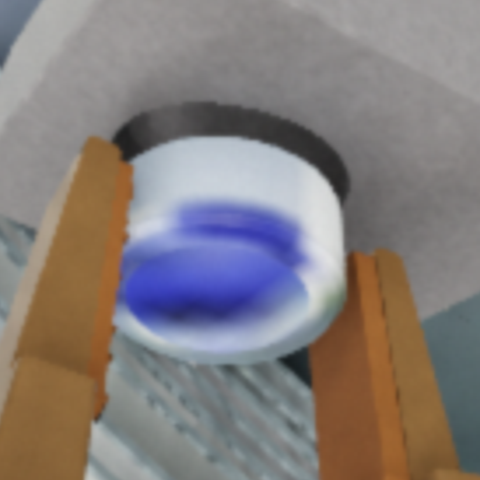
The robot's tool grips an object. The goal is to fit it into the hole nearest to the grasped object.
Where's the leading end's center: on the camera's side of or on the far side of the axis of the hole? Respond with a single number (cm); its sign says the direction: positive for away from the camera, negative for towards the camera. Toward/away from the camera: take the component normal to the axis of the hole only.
0.03
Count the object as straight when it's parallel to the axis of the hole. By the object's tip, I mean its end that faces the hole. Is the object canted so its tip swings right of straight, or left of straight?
Left
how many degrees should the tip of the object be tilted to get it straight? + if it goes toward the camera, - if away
+12°
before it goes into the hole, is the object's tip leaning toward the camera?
no
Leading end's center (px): [222, 221]
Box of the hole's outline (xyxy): [109, 102, 349, 235]
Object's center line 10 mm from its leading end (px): [218, 280]
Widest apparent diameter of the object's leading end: 236 px
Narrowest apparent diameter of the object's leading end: 153 px
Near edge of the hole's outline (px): [240, 106]
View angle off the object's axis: 49°
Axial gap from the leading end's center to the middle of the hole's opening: 0.69 cm
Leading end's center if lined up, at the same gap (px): [220, 219]
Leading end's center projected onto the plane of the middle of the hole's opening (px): [229, 178]
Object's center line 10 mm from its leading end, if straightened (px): [210, 288]
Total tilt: 13°
